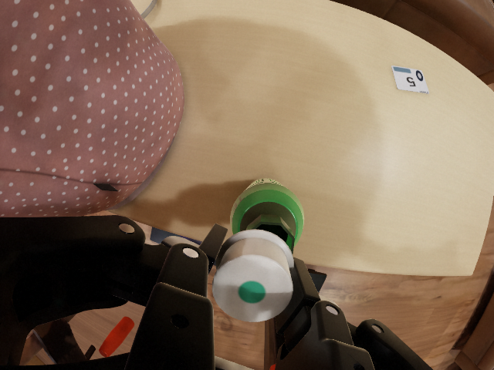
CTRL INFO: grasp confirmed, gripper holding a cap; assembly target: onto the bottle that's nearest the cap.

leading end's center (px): (254,265)
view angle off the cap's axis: 25.4 degrees
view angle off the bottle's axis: 19.7 degrees
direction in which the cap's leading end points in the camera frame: [0.08, -0.06, 0.99]
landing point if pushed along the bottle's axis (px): (256,251)
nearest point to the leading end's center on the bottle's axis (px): (270,260)
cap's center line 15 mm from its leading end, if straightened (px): (252,281)

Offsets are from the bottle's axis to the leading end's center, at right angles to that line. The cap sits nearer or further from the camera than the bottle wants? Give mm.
Further, 3.1 mm.

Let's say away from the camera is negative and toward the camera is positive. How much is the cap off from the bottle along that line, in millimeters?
-3.1 mm

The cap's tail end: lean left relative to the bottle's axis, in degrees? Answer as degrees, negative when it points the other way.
0.1
